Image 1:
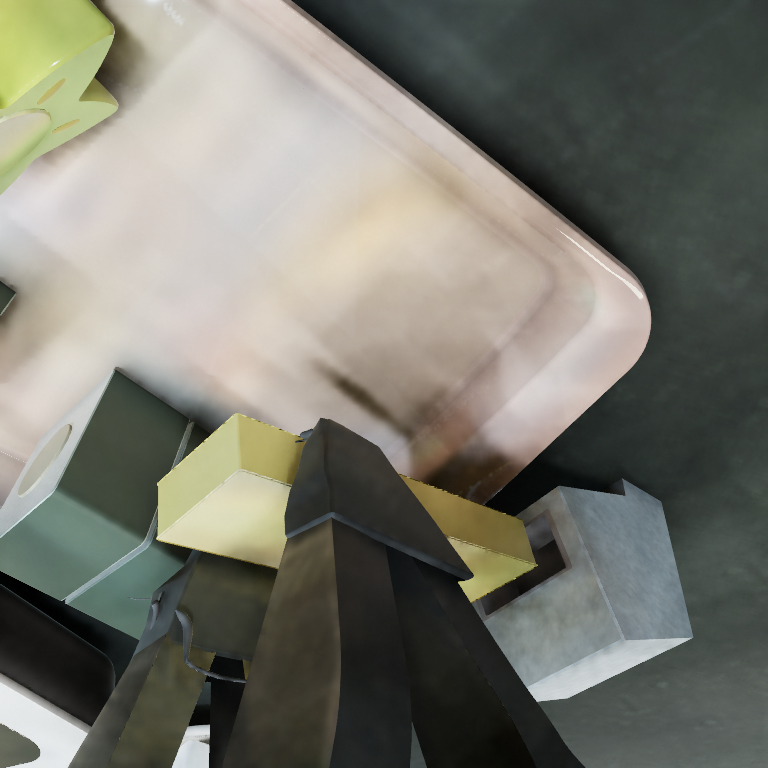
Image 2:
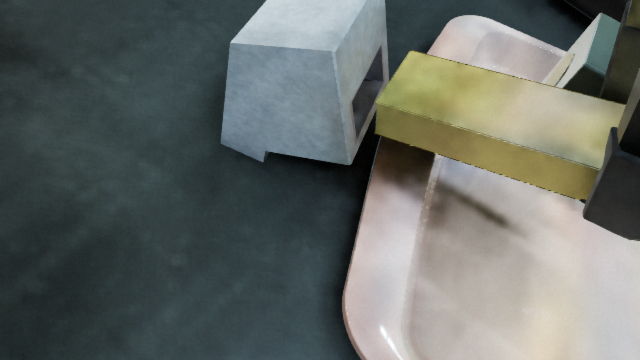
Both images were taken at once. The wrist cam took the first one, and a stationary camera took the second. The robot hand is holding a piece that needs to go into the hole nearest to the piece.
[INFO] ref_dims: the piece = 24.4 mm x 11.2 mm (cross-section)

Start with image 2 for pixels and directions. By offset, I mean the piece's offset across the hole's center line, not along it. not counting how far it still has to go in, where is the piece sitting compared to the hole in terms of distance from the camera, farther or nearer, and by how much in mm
farther, 2.1 mm

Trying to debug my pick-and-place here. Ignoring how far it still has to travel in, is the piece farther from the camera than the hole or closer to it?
Farther

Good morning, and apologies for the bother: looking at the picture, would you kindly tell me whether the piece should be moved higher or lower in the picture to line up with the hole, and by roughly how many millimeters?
Lower, by 0.7 mm

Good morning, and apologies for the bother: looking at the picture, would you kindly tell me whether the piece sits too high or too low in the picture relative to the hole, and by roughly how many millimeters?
Too high, by 0.7 mm

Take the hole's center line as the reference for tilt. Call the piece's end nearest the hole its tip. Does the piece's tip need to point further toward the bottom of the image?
Yes

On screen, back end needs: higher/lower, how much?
Higher, 9°

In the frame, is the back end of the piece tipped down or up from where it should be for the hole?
down
